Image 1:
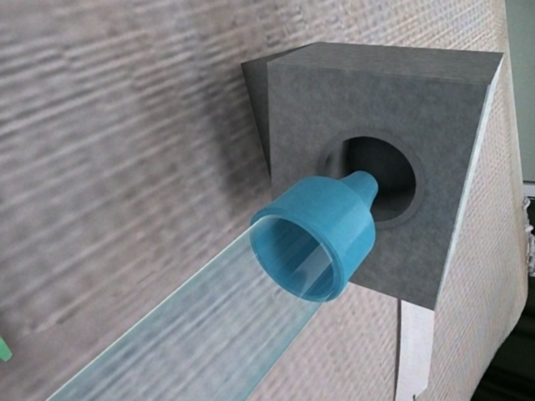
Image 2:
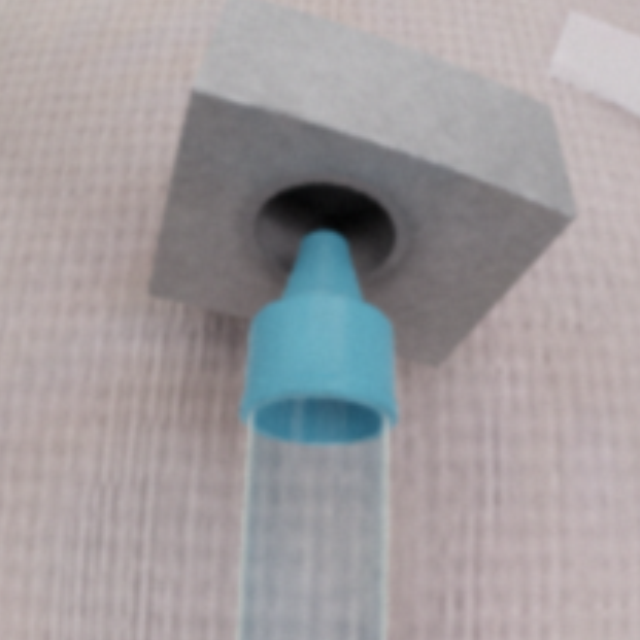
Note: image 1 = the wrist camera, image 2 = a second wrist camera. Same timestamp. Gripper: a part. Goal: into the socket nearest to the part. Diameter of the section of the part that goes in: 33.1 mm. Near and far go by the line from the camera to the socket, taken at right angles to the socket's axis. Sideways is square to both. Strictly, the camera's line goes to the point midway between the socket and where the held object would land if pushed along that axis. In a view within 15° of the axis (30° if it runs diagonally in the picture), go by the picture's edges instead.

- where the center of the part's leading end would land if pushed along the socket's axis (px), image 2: x=325, y=236
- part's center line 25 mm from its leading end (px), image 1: x=330, y=218
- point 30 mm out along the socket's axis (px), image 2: x=314, y=331
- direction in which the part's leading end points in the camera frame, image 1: [0.61, -0.50, 0.62]
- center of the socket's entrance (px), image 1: x=367, y=181
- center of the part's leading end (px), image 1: x=364, y=183
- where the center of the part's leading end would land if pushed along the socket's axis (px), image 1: x=366, y=181
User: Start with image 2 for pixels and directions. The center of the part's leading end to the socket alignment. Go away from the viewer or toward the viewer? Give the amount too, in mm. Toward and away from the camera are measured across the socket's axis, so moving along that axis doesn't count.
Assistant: 0 mm
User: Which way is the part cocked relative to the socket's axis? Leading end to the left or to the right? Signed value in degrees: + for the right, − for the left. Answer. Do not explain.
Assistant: -3
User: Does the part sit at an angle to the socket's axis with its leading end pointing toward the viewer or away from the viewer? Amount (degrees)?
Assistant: 8° toward
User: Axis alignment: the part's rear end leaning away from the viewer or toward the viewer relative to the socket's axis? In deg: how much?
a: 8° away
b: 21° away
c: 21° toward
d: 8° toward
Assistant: a
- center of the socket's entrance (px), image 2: x=324, y=235
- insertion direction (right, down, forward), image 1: [0.51, -0.46, 0.73]
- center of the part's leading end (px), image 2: x=324, y=241
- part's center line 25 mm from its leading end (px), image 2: x=321, y=330
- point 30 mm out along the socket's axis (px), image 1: x=336, y=220
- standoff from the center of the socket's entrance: 2 mm
